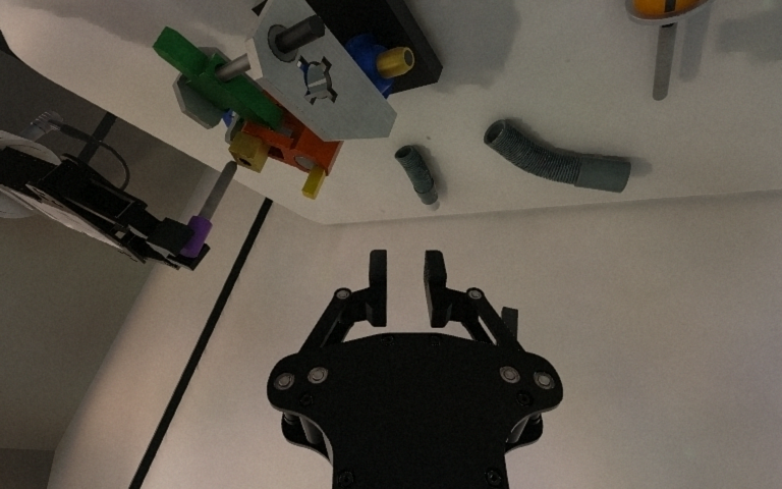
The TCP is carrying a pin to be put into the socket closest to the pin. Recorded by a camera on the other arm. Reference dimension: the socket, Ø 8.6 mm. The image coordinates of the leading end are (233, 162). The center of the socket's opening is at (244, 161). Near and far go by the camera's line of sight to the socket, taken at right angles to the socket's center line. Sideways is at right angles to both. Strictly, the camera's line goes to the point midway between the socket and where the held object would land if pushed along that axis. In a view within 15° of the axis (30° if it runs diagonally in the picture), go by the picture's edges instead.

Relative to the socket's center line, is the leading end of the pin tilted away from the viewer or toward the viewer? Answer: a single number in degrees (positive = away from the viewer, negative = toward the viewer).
16
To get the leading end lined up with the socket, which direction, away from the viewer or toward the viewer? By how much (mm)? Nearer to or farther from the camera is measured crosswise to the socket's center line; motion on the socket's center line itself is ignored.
Can't tell exactly from this view: somewhere between 11.0 mm toward and 0.0 mm. I'd look again from closer, or from another side.
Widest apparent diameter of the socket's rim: 14 px
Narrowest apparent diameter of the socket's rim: 4 px
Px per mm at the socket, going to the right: 1.5
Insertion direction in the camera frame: [0.32, -0.91, 0.26]
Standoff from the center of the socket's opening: 2.1 mm
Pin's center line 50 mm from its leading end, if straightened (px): (202, 224)
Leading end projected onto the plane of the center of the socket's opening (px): (235, 160)
